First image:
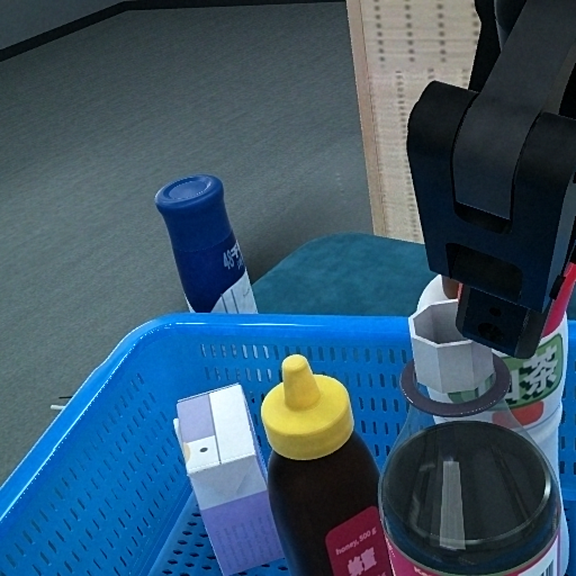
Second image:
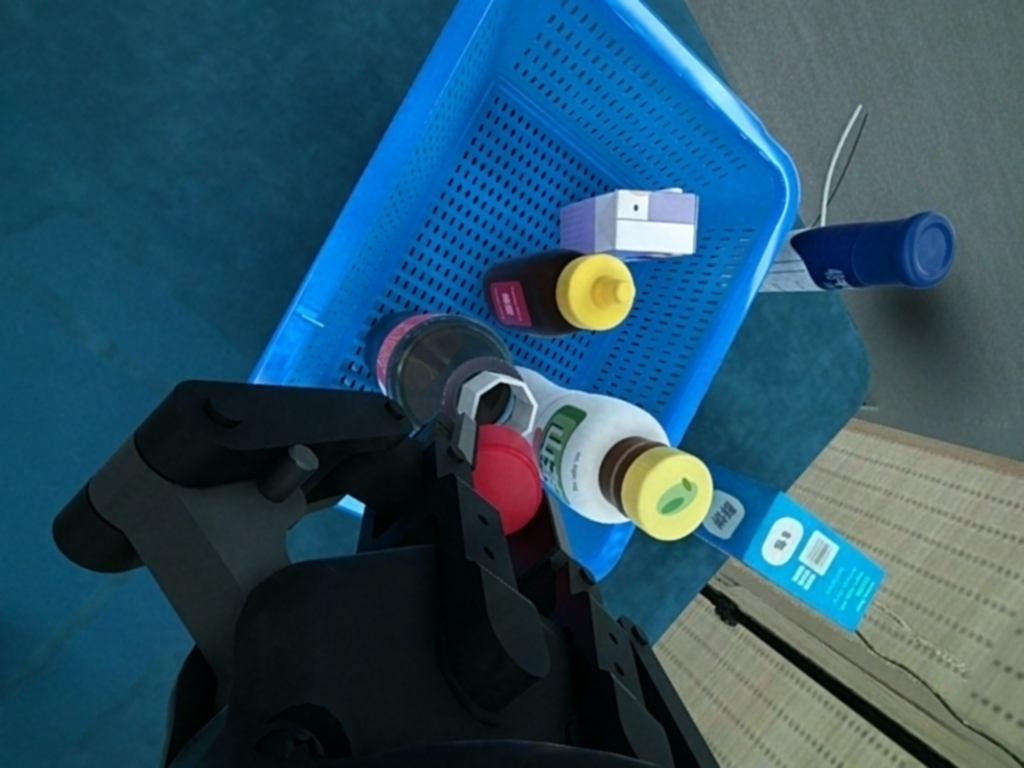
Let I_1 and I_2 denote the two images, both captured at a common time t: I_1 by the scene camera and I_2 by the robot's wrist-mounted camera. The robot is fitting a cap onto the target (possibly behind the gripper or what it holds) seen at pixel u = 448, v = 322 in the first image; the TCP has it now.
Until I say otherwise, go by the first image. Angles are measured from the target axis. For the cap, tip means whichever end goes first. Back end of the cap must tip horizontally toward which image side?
Left
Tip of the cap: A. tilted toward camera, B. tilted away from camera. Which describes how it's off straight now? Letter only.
B
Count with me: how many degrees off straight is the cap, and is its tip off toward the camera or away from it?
15 degrees, away from the camera.
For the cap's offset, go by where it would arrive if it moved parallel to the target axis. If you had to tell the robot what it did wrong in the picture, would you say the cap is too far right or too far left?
I'd say it's too far right.
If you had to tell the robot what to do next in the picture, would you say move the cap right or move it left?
I'd say move it left.
